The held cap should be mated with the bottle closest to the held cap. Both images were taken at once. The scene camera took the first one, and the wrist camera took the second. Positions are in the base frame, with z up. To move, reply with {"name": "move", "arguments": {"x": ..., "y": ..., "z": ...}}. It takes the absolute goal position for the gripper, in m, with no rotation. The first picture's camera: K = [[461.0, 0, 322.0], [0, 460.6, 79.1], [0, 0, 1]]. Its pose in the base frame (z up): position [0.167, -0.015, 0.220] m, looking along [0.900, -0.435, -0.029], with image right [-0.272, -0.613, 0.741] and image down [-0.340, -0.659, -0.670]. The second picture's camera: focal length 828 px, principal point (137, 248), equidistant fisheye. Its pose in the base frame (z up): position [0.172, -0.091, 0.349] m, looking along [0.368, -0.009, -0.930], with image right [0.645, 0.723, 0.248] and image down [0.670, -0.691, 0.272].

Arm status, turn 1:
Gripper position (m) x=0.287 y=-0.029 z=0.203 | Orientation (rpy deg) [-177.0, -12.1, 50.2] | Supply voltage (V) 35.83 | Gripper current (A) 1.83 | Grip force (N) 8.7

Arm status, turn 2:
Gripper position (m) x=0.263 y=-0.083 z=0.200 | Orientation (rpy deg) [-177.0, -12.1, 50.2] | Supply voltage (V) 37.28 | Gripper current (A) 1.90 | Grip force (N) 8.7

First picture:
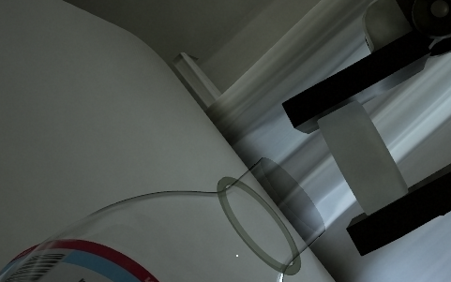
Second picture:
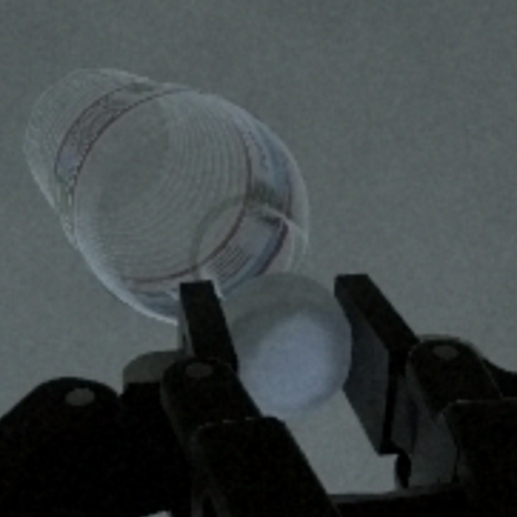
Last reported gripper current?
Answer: 1.90 A
